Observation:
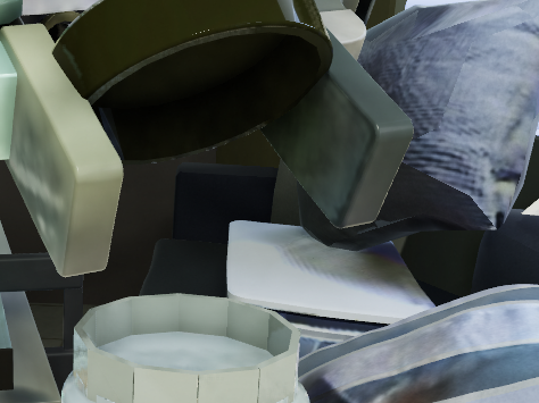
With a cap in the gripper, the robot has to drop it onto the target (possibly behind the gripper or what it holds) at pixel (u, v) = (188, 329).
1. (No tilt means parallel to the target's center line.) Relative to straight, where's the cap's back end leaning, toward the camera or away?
It's leaning away from the camera.
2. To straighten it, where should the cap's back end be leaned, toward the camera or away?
It should be leaned toward the camera.
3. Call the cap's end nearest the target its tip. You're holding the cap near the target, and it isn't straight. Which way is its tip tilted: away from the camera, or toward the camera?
toward
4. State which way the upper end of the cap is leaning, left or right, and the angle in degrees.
Left, 20 degrees
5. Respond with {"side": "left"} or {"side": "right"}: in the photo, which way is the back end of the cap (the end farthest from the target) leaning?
{"side": "left"}
